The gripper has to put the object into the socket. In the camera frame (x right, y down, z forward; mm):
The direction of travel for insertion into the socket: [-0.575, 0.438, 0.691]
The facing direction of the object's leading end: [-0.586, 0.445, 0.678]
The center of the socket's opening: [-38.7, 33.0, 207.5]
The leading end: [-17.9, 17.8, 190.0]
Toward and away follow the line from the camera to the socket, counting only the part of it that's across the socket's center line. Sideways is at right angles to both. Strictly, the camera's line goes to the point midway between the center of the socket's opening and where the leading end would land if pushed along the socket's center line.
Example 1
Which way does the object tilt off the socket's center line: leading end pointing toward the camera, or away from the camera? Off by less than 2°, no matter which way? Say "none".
none
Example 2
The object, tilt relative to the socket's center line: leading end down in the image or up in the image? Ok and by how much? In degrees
0°
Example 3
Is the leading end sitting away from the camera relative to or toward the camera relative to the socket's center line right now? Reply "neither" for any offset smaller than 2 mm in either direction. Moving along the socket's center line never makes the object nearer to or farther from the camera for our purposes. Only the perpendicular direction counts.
away
